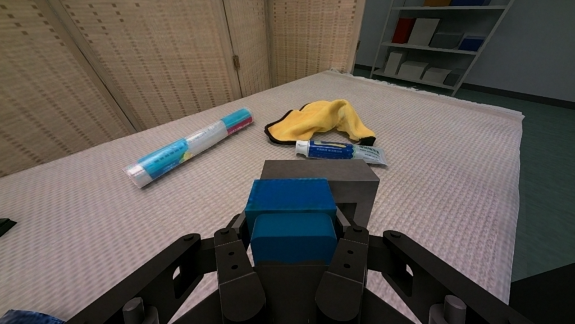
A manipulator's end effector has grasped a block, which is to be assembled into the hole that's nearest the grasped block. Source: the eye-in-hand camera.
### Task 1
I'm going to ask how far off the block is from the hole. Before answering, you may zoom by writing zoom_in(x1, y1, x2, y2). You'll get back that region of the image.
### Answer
zoom_in(170, 90, 400, 320)
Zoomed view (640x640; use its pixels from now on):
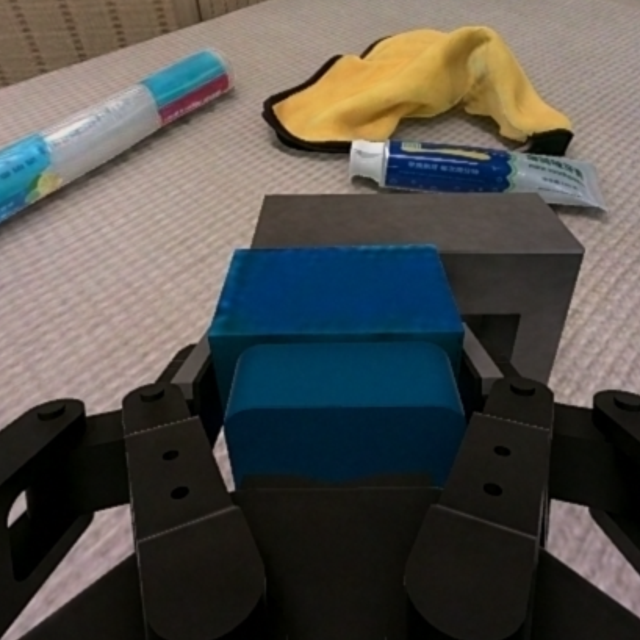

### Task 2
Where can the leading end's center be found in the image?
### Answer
(336,324)

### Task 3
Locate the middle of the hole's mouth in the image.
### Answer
(420,381)

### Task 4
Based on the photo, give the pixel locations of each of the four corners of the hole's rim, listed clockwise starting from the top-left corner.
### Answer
(334,314), (521,313), (493,439), (335,439)

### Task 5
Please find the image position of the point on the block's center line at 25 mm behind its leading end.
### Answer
(337,383)

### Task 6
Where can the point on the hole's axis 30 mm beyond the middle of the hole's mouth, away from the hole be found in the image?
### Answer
(435,455)

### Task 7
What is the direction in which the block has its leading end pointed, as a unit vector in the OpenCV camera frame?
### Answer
[0.01, -0.47, 0.88]

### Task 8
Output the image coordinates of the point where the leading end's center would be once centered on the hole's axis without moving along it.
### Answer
(422,390)

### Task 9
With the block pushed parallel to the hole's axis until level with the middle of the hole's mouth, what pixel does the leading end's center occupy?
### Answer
(336,316)

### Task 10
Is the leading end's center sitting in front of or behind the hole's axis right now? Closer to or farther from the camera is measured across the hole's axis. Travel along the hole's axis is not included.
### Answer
in front

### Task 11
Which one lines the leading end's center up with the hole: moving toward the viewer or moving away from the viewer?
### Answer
away

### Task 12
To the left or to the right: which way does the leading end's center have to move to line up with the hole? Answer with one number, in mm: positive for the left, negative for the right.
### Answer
-27.4

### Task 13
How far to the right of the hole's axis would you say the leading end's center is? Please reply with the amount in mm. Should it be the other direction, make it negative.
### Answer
-27.4
